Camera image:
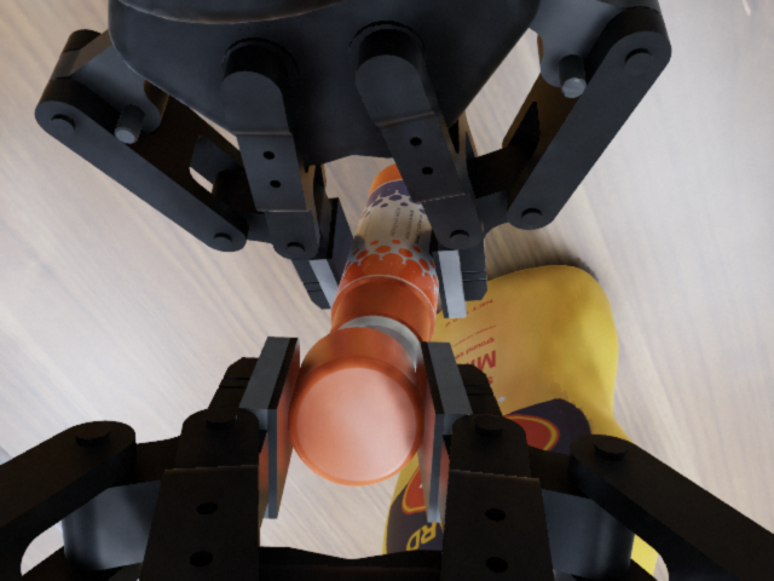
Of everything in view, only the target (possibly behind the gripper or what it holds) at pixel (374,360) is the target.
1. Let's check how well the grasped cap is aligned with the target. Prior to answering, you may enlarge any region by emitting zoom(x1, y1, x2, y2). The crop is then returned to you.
zoom(200, 230, 450, 480)
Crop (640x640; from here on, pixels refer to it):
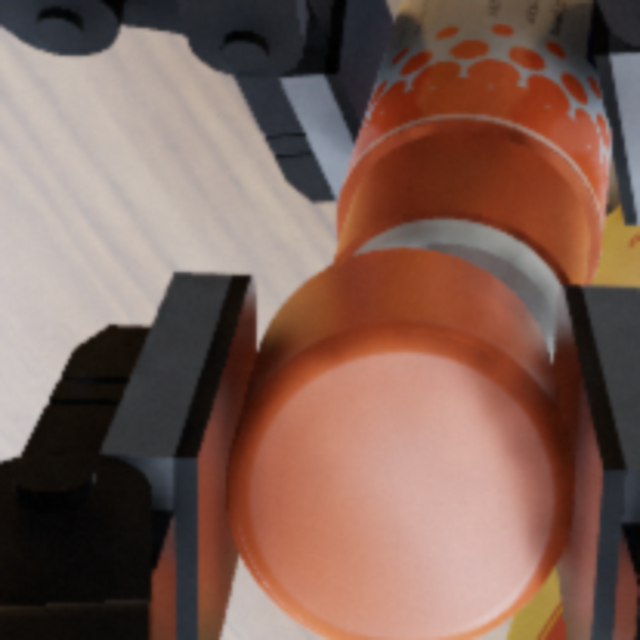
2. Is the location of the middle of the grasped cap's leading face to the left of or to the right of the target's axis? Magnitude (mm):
2.6 mm left
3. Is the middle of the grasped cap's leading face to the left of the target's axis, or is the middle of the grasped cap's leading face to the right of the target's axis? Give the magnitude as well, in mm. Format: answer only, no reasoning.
2.6 mm left
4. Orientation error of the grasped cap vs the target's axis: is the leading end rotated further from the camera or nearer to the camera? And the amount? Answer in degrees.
22° further
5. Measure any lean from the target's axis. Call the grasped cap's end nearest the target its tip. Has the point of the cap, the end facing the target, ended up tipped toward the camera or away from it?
Away from it
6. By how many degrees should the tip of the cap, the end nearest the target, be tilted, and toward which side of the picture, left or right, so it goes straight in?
4° to the right
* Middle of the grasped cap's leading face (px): (403, 394)
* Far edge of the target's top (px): (425, 424)
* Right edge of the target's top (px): (564, 361)
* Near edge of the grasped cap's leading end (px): (432, 249)
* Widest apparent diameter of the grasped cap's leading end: 304 px
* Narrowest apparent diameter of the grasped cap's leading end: 289 px
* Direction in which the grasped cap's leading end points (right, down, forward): [-0.03, -0.19, 0.98]
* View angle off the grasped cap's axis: 19°
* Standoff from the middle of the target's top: 9.5 mm
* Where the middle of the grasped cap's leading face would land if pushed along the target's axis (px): (418, 331)
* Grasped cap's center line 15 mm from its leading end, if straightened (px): (376, 509)
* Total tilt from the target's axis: 22°
